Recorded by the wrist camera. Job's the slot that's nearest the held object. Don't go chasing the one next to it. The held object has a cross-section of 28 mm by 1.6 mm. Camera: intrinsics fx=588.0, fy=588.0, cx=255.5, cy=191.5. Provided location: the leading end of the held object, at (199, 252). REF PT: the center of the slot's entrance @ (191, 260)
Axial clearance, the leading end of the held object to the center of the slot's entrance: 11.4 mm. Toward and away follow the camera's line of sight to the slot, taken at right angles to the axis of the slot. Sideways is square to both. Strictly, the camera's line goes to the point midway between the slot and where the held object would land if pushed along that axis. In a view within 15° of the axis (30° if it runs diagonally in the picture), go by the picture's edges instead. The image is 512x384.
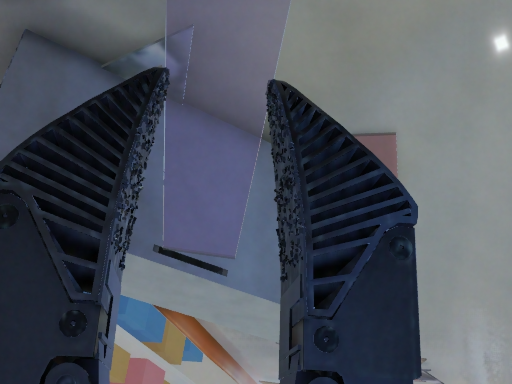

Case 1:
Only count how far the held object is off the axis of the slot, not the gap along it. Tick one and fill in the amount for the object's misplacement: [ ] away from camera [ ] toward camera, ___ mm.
Toward camera, 2.0 mm

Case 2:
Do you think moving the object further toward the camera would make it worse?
Yes

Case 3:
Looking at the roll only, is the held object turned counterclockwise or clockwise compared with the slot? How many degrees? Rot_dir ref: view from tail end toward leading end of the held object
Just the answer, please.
0 degrees

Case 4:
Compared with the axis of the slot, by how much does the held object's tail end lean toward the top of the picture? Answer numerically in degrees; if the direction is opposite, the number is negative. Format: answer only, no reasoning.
+22

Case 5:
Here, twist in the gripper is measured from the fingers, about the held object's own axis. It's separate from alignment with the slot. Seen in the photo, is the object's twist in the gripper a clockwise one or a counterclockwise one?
It's a clockwise twist.

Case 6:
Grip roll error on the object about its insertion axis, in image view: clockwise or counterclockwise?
clockwise

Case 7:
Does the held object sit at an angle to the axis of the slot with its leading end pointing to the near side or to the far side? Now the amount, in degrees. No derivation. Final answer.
Far side, 13 degrees

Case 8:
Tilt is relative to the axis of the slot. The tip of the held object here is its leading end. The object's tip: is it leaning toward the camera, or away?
away

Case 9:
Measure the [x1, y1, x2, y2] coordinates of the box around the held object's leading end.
[162, 245, 235, 259]

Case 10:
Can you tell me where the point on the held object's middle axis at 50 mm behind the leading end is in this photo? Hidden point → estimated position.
(208, 175)

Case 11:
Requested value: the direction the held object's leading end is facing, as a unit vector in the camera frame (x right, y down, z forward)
[-0.13, 0.58, 0.81]

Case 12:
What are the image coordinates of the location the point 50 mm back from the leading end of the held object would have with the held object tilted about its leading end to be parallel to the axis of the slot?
(269, 207)

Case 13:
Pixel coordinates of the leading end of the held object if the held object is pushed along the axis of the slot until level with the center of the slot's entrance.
(186, 261)
